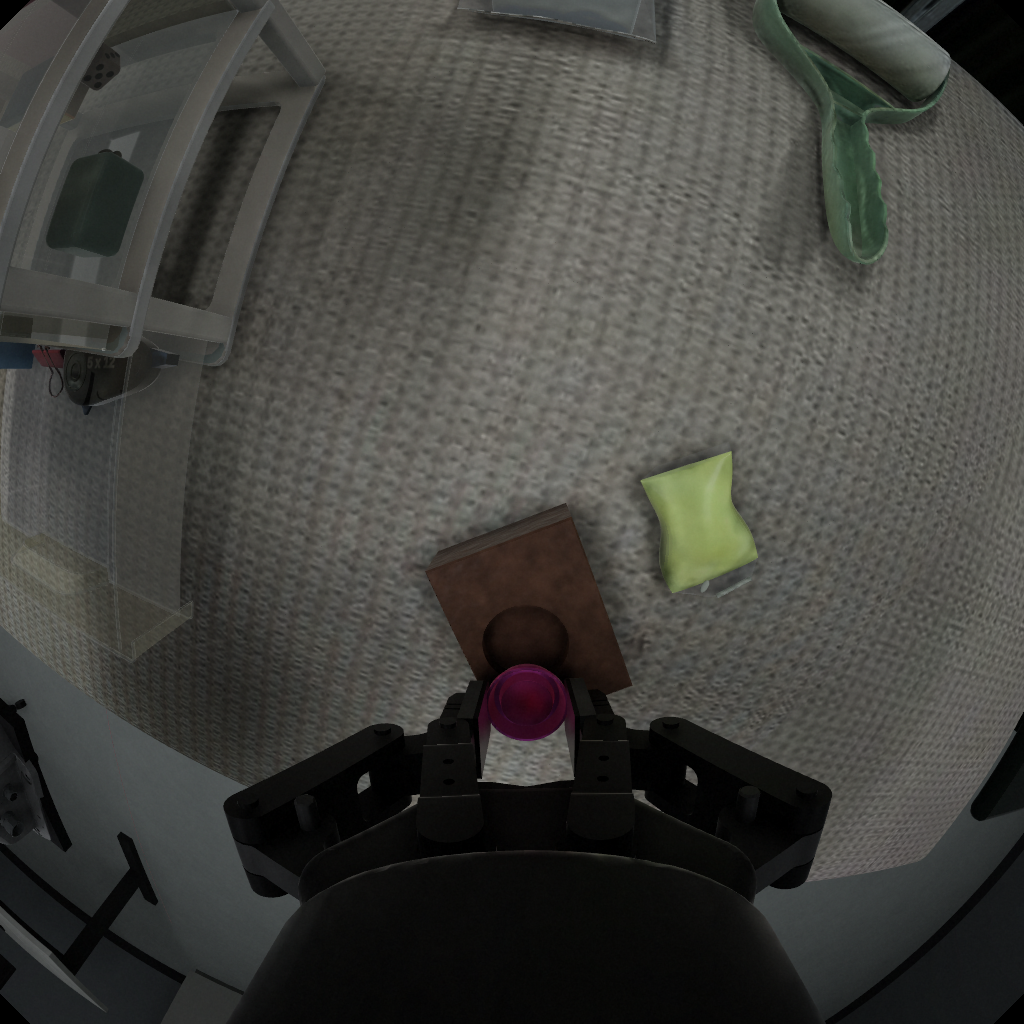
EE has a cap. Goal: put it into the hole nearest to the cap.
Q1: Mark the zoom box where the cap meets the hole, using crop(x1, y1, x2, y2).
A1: crop(400, 560, 620, 780)
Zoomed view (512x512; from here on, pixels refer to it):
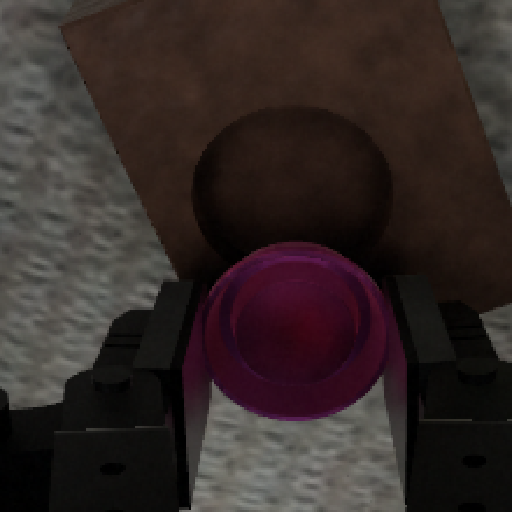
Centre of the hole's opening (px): (292, 197)
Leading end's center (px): (295, 311)
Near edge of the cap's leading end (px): (296, 238)
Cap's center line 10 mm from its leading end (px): (295, 337)
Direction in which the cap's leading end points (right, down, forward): [0.03, -0.04, 1.00]
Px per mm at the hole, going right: 6.2
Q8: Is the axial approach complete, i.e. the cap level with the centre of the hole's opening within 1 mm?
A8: No
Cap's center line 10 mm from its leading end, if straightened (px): (294, 346)
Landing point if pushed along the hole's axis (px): (295, 290)
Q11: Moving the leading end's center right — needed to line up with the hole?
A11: No
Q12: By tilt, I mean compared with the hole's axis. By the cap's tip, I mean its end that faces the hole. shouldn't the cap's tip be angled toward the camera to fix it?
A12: yes
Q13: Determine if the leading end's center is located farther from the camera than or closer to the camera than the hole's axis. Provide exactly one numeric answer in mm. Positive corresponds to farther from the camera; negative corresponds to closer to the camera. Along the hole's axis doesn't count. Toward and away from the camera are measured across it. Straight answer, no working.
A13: 17.7
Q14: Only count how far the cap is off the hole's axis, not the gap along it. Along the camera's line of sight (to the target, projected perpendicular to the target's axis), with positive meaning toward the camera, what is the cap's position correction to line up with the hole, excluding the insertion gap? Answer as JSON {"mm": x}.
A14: {"mm": 17.7}
